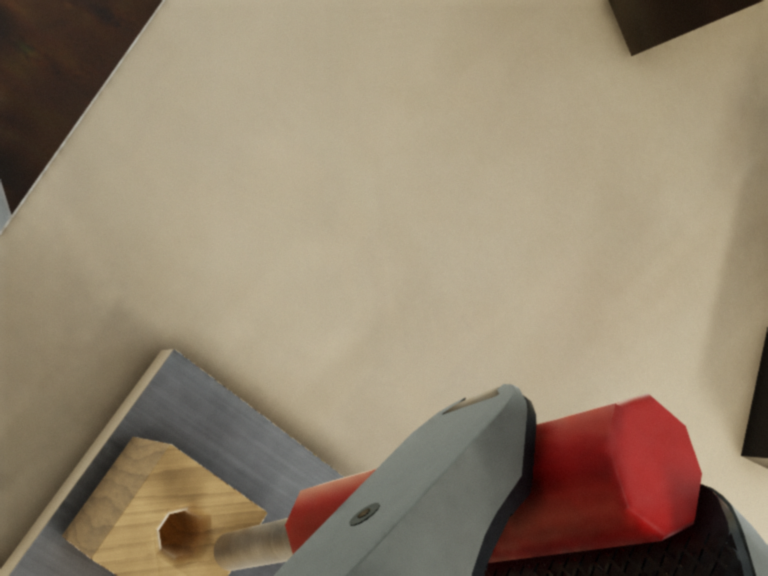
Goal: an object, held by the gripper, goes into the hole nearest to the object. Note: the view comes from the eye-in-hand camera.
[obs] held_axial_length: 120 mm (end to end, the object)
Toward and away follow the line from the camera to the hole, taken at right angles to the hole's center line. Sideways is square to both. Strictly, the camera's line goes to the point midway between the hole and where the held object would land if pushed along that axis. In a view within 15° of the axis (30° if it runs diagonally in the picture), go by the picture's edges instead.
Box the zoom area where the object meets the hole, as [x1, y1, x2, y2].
[140, 386, 330, 576]
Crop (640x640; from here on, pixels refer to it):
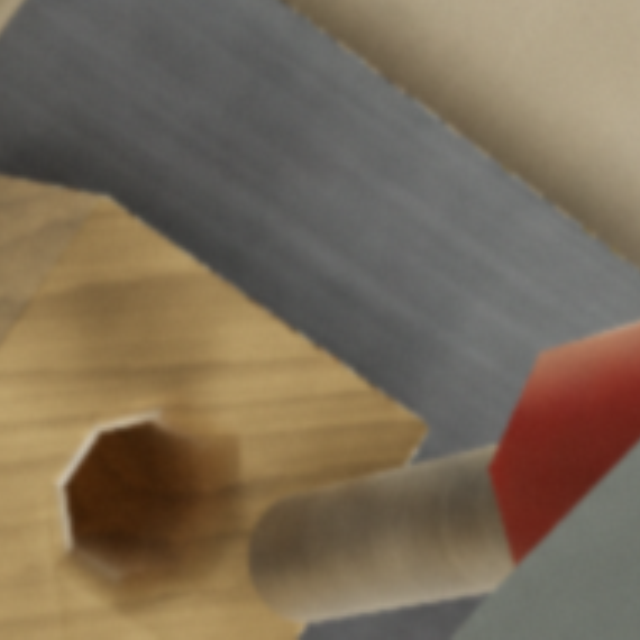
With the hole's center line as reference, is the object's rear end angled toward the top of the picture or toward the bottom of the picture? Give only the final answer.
up
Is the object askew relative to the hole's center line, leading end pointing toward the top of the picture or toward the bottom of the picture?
down
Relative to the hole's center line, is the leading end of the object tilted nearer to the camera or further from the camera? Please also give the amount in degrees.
nearer, 1°
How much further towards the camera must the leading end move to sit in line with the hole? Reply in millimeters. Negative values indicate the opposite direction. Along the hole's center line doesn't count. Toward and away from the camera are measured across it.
+9
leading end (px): [301, 557]
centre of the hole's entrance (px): [147, 501]
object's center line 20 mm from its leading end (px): [450, 527]
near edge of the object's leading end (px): [248, 532]
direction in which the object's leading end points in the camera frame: [-0.59, 0.31, 0.74]
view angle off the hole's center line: 20°
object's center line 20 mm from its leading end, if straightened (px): [413, 609]
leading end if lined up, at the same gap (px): [186, 519]
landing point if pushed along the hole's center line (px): [259, 538]
